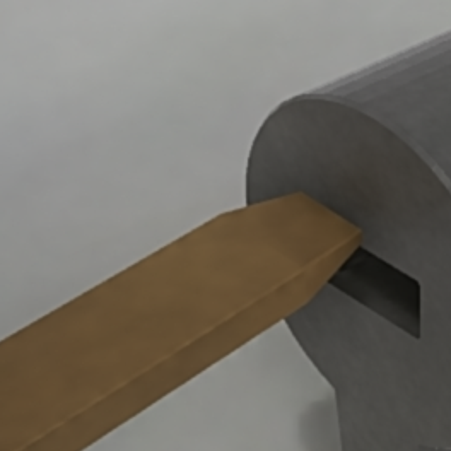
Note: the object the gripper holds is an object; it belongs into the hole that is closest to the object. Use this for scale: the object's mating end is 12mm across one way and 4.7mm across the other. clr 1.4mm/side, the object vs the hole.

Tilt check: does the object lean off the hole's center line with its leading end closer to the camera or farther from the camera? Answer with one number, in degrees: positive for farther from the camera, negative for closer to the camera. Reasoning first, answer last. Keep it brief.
Leading end at [332, 215]
30 mm back along its center line: [77, 372]
If it were straight, that would be at [69, 349]
The difference has a component of 6.0 px farther from the camera
At about 4.42 px/mm, that's 6.0 / 4.42 = 1.4 mm
Its rear end leans asin(1.4 / 30) = 3° that way, so its leading end points closer to the camera
Final answer: -3
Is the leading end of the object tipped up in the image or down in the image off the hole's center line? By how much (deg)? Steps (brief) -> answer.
Leading end at [332, 215]
30 mm back along its center line: [77, 372]
If it were straight, that would be at [69, 349]
The difference has a component of 24.0 px down in the image
At about 11.63 px/mm, that's 24.0 / 11.63 = 2.1 mm
Its rear end leans asin(2.1 / 30) = 4° that way, so its leading end points up in the image
Final answer: 4° up
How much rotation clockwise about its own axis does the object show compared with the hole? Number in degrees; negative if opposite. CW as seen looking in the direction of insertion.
3
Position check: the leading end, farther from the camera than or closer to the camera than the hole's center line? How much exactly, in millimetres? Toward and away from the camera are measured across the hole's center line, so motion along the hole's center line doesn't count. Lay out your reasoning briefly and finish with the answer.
Leading end at [332, 215], hole at [369, 281]
Gap along the axis ≈ 2.2 mm
Pushed straight in, it lands at [348, 207]
Its miss has a component of 17.4 px closer to the camera
Scale that way ≈ 5.36 px/mm
Offset = 17.4 / 5.36 = 3.2 mm
Final answer: 3.2 mm closer
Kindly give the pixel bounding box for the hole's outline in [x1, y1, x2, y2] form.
[320, 222, 420, 341]
